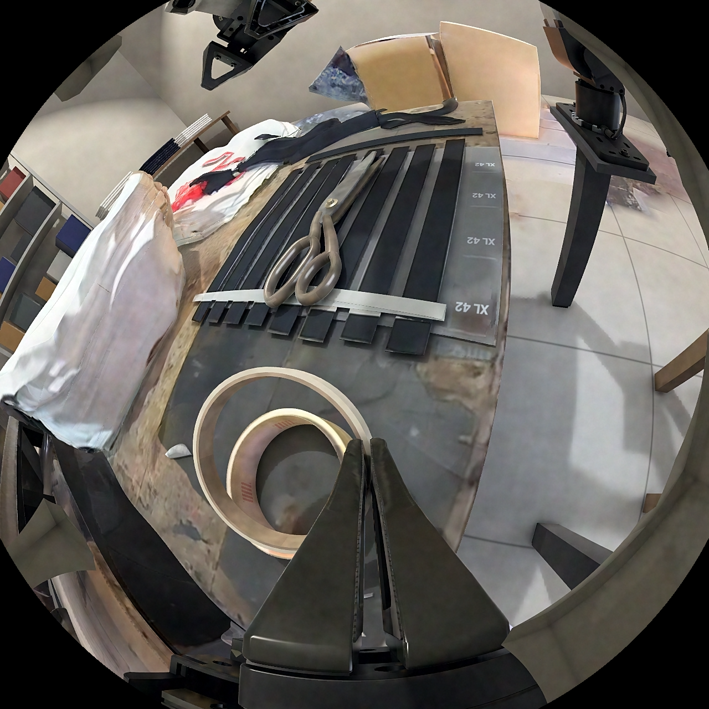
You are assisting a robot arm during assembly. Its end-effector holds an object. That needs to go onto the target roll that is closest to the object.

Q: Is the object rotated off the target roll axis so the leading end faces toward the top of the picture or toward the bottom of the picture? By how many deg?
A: 21° up
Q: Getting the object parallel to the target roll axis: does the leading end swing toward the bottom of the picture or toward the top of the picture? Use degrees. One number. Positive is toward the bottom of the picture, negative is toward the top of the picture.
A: 21
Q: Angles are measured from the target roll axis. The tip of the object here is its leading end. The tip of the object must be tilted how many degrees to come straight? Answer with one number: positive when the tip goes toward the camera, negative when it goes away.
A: +14°
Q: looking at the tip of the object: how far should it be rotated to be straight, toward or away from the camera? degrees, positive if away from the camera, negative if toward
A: -14°
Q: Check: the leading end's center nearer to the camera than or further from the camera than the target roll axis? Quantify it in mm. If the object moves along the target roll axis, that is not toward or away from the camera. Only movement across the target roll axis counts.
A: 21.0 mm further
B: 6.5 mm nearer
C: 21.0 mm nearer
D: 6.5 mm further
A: C
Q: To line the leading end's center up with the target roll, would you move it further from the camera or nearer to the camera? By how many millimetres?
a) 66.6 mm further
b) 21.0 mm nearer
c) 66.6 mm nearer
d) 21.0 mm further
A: d
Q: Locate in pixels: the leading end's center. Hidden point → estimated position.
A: (281, 461)
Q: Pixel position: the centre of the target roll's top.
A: (278, 483)
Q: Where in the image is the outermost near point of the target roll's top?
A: (352, 489)
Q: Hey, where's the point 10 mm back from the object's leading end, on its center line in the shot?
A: (272, 468)
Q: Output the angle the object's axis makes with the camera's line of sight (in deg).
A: 29
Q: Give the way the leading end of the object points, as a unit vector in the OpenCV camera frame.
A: [0.14, 0.08, 0.99]
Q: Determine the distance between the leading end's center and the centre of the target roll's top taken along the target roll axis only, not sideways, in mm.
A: 25.3
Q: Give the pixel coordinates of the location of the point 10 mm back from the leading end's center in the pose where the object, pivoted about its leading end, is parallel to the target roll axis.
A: (268, 459)
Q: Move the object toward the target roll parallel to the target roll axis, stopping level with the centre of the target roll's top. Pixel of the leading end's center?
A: (310, 465)
